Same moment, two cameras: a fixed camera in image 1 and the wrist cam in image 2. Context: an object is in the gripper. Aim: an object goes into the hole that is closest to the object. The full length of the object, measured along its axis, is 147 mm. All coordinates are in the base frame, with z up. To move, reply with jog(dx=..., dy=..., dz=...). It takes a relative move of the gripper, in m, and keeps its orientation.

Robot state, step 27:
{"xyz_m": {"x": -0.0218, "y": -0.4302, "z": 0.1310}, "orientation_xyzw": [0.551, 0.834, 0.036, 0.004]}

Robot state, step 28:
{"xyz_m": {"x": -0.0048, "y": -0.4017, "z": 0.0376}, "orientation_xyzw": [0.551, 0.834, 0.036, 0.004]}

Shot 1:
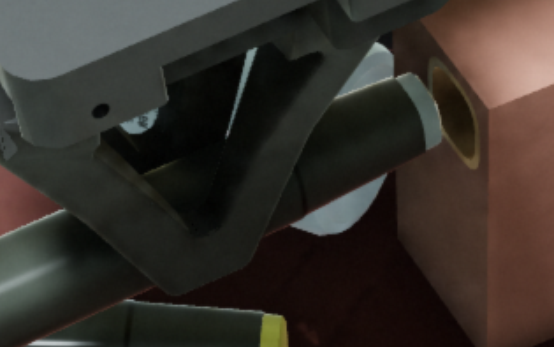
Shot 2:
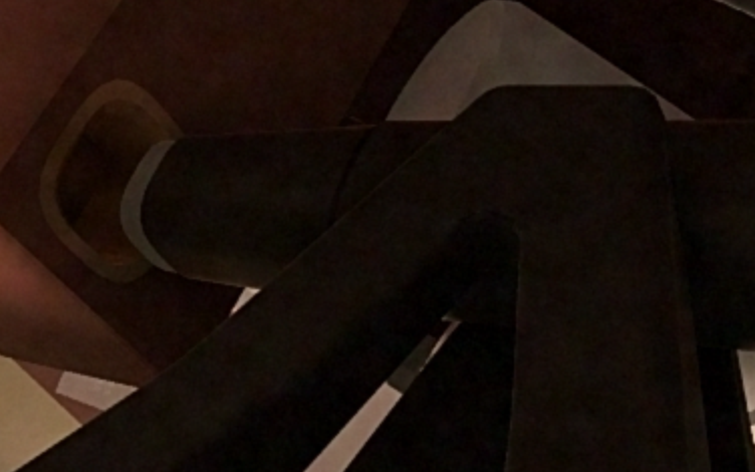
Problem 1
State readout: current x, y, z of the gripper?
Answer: {"x": -0.0048, "y": -0.4017, "z": 0.0376}
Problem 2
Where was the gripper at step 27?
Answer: {"x": -0.0218, "y": -0.4302, "z": 0.1310}
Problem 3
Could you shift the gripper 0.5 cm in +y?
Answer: jog(dx=0.0000, dy=0.0050, dz=0.0000)
